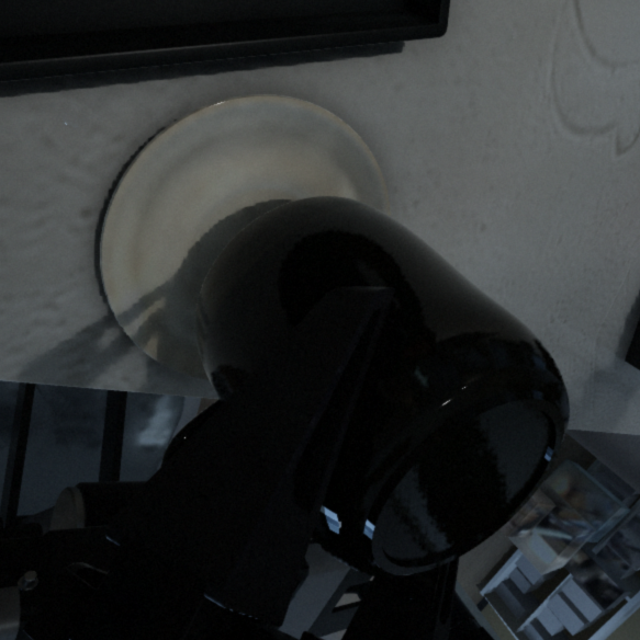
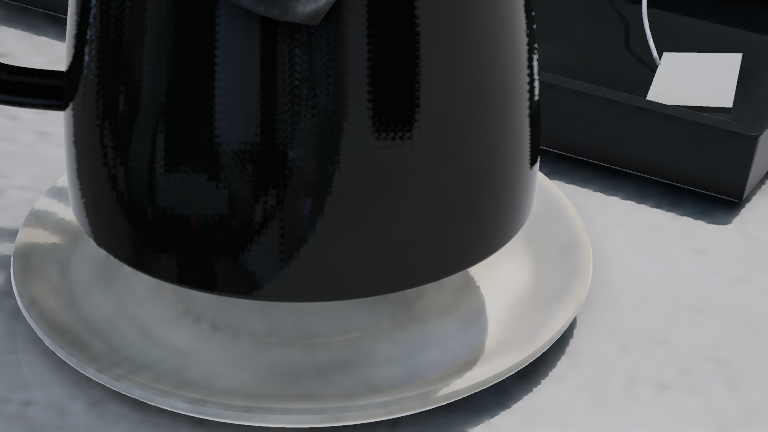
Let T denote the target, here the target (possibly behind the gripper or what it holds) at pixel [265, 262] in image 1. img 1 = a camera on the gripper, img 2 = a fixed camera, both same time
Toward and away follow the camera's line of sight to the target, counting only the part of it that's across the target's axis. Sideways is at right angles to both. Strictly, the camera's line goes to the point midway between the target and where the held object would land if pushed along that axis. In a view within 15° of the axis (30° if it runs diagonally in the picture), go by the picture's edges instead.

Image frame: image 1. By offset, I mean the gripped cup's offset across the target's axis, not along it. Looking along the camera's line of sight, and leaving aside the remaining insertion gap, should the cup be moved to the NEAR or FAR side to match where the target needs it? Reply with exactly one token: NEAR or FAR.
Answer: NEAR
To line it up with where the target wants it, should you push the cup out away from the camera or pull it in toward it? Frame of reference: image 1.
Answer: Pull in
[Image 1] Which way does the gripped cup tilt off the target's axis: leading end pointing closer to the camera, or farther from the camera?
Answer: Farther
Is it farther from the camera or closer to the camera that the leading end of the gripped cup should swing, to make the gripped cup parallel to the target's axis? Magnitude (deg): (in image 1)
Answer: Closer, 3°
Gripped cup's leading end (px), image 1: (312, 312)
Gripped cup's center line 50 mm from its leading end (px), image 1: (380, 389)
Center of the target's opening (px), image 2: (302, 245)
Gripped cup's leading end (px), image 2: (303, 189)
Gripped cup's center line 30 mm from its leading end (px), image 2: (302, 45)
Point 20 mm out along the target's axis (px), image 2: (301, 158)
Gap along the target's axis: 22.2 mm
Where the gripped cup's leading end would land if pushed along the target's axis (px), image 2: (304, 287)
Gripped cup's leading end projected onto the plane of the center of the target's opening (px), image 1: (288, 285)
